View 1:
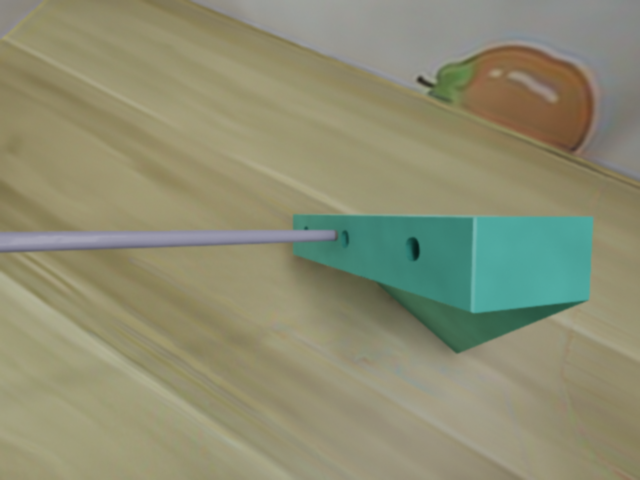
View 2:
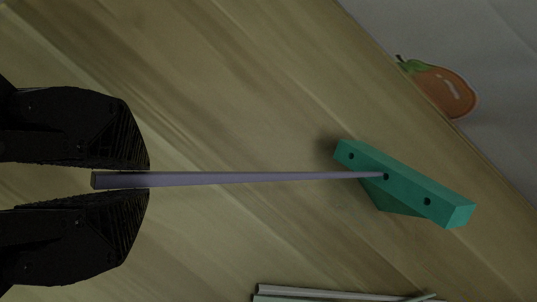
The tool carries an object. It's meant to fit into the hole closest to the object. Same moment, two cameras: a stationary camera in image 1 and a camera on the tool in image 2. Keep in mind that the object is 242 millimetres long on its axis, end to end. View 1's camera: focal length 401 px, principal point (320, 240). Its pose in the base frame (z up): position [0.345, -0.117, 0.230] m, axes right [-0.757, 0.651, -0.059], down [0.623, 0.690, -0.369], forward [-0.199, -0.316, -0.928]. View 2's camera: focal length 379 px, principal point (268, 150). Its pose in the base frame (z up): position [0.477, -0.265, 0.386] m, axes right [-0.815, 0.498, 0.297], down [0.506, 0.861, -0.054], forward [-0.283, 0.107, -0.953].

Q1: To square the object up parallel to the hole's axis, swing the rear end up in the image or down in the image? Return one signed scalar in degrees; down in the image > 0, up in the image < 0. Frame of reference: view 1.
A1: 0
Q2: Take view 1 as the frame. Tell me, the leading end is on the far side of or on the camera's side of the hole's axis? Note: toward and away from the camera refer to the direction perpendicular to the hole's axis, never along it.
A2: far side
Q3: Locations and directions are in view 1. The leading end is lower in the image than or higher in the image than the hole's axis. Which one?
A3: higher
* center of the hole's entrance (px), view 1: (344, 239)
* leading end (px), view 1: (336, 235)
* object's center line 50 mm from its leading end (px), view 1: (194, 238)
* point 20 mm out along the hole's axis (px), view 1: (292, 240)
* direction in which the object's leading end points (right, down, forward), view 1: [0.93, -0.02, 0.37]
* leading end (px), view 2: (382, 173)
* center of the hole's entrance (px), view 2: (385, 176)
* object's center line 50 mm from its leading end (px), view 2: (346, 174)
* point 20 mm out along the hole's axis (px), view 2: (372, 177)
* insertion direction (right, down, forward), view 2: [0.77, 0.03, 0.64]
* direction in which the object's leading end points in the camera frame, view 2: [0.76, 0.03, 0.64]
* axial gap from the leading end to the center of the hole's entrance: 2 mm
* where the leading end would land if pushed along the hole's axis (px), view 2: (383, 173)
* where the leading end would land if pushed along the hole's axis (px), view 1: (341, 235)
